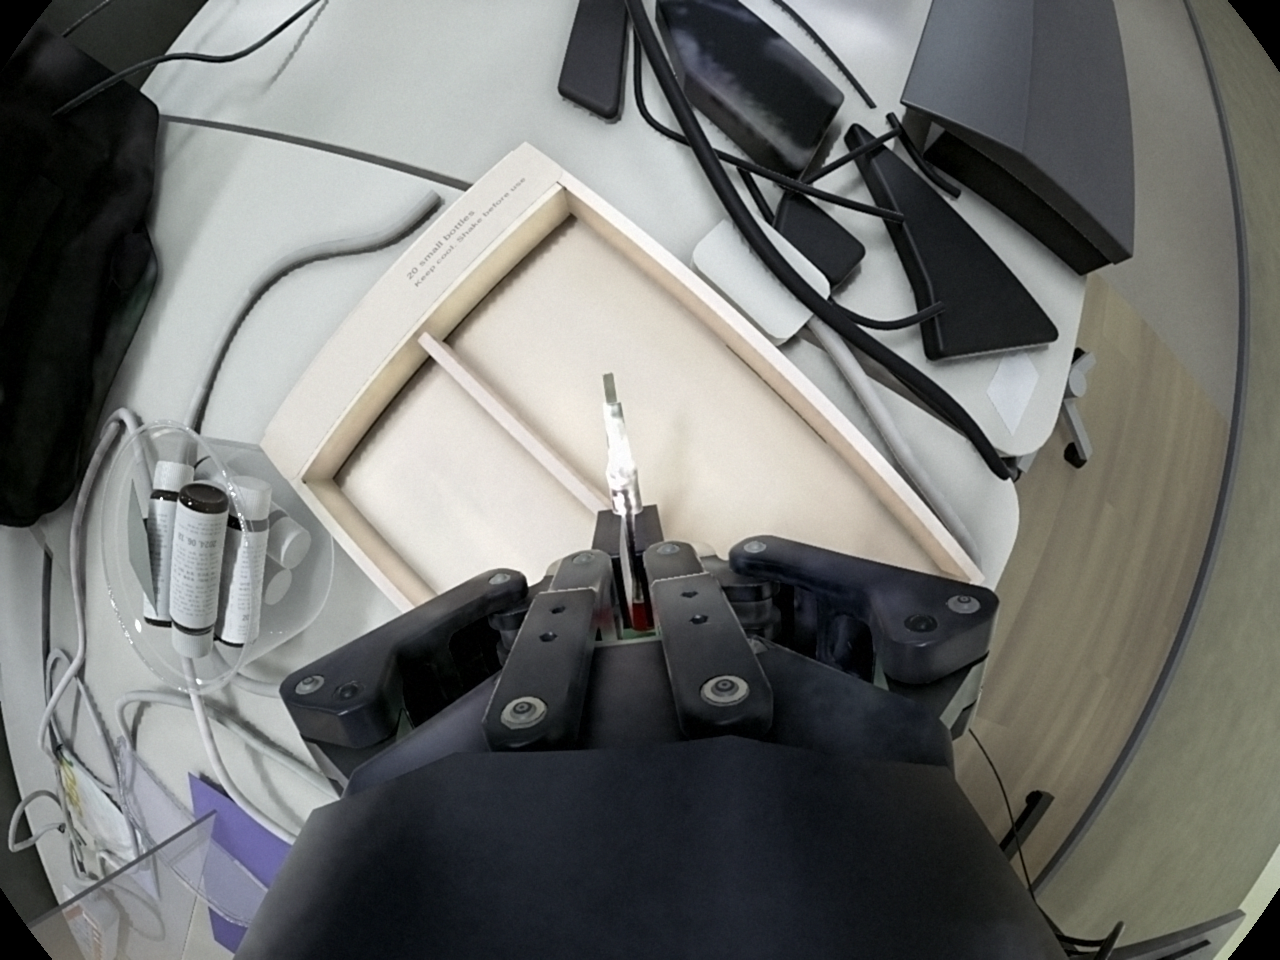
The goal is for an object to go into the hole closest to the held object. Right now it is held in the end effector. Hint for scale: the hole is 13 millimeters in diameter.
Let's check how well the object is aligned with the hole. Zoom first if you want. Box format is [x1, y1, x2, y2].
[520, 490, 720, 690]
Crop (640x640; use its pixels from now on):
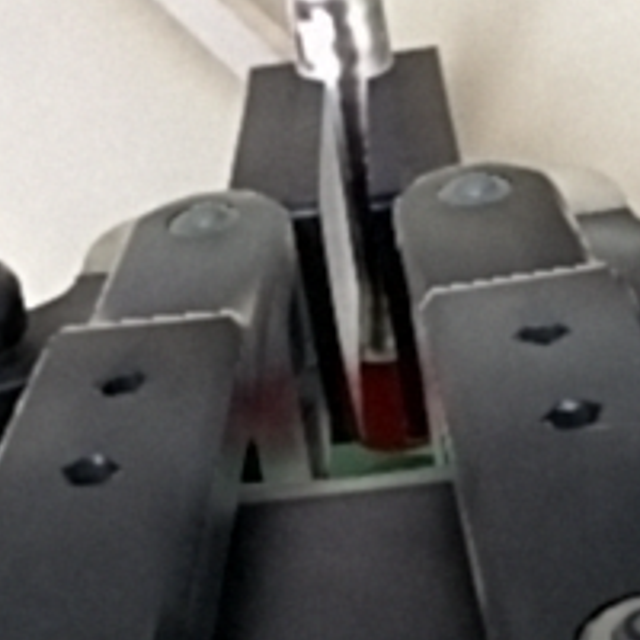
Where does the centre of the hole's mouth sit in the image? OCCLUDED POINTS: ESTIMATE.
[410, 489]
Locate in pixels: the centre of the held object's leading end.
[402, 433]
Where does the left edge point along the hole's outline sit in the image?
[346, 498]
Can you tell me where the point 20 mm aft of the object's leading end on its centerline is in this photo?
[375, 261]
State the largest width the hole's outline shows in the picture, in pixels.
129
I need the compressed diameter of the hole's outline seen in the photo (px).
71
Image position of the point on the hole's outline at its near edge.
[415, 525]
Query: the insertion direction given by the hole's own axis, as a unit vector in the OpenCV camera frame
[0.13, 0.95, 0.28]
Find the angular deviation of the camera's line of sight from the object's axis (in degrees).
57.8
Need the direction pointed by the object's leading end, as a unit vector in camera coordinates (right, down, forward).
[0.13, 0.95, 0.28]
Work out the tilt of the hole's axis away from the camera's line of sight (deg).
55.7
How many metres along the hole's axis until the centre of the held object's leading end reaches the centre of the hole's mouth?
0.005 m
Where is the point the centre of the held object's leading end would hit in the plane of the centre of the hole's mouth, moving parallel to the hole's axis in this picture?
[407, 471]
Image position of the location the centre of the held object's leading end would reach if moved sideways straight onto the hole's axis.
[404, 450]
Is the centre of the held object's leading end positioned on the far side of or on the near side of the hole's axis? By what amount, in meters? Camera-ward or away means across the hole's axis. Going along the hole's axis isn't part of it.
0.003 m to the far side
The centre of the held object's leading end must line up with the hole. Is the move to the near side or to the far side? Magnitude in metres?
0.003 m to the near side
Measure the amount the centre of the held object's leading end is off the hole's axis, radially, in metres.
0.003
